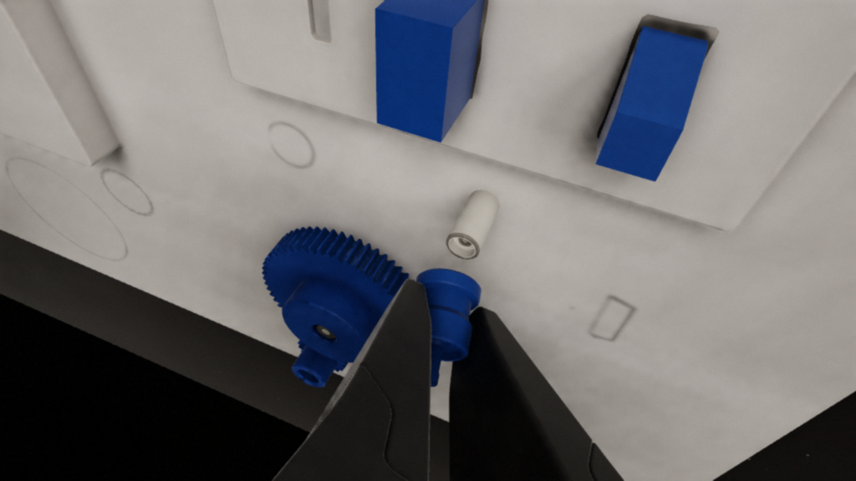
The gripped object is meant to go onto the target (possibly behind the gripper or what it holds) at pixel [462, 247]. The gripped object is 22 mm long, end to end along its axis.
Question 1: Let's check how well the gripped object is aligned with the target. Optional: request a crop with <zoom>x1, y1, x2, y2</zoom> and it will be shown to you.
<zoom>330, 220, 540, 430</zoom>
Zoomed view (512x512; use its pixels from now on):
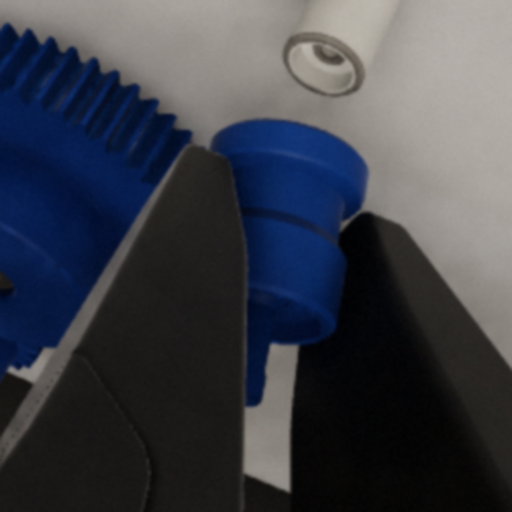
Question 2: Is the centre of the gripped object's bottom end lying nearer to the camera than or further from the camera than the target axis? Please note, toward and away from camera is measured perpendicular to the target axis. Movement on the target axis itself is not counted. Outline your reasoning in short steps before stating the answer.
Leading end at (289, 157), target at (321, 68)
Gap along the axis ≈ 12.6 mm
Pushed straight on, it lands at (336, 62)
Its miss has a component of 11.6 px nearer to the camera
Scale that way ≈ 6.71 px/mm
Offset = 11.6 / 6.71 = 1.7 mm
Answer: nearer
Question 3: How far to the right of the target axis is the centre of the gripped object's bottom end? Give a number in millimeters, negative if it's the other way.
1.0
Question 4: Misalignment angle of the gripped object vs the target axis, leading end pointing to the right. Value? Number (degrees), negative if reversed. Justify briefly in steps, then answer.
Leading end at (289, 157)
10 mm back along its center line: (268, 260)
If it were straight, that would be at (247, 244)
The difference has a component of 25.7 px to the right
At about 11.84 px/mm, that's 25.7 / 11.84 = 2.2 mm
Its rear end leans asin(2.2 / 10) = 13° that way, so its leading end points to the left
Answer: -13
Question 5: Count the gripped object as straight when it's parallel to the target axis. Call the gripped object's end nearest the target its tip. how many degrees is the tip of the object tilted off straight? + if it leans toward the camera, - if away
+8°
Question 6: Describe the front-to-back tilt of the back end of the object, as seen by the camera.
Leaning away from the camera
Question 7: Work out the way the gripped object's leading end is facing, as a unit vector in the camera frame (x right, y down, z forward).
[0.20, -0.83, 0.52]
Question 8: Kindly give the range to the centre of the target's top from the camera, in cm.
11.9 cm
